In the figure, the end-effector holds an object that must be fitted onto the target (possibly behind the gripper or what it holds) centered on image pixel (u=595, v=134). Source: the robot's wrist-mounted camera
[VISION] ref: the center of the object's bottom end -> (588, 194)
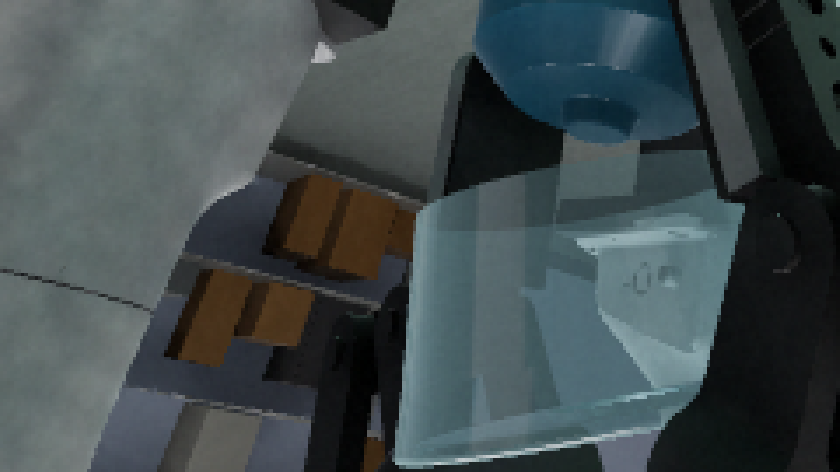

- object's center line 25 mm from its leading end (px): (616, 404)
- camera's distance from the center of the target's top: 12.7 cm
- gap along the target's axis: 8.7 mm
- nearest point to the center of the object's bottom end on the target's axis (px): (585, 194)
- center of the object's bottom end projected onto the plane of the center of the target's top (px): (597, 134)
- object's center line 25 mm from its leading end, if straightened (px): (553, 404)
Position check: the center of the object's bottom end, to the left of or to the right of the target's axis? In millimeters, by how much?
right, 0.4 mm
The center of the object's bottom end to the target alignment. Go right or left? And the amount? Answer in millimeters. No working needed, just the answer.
left, 0.4 mm
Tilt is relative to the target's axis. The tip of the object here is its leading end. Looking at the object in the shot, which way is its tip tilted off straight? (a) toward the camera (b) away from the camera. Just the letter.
a
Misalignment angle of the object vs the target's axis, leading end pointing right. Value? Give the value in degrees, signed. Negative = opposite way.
-18
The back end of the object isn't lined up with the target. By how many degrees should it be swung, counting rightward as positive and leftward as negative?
-18°
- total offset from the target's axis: 0.5 mm
